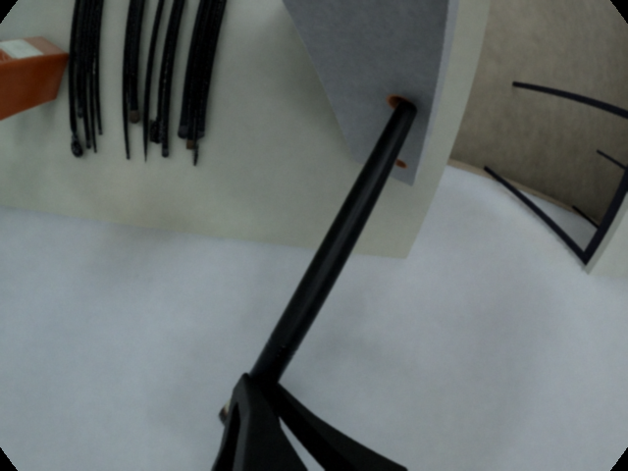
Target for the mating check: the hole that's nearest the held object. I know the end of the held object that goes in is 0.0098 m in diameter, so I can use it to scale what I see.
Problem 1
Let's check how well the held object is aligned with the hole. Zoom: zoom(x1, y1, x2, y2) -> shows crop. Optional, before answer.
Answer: zoom(360, 60, 460, 160)
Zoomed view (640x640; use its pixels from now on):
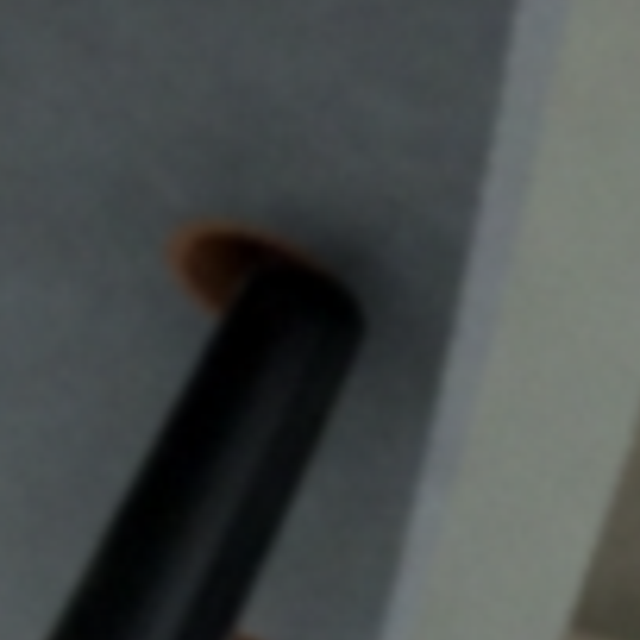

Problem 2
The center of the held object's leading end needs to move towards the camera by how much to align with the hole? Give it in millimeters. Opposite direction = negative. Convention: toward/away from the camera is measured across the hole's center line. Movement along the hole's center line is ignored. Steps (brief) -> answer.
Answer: Leading end at (309,296), hole at (260,287)
Gap along the axis ≈ 1.0 mm
Pushed straight in, it lands at (314,285)
Its miss has a component of 26.0 px closer to the camera
Scale that way ≈ 7.37 px/mm
Offset = 26.0 / 7.37 = 3.5 mm
Answer: -3.5

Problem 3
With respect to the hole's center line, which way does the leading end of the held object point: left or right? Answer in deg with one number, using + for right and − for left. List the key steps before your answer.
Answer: Leading end at (309,296)
20 mm back along its center line: (195,529)
If it were straight, that would be at (199,530)
The difference has a component of 3.7 px left
At about 15.76 px/mm, that's 3.7 / 15.76 = 0.2 mm
Its back end leans asin(0.2 / 20) = 1° that way, so its leading end points right
Answer: +1
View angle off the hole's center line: 58°
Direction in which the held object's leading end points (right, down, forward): [0.47, -0.88, -0.05]
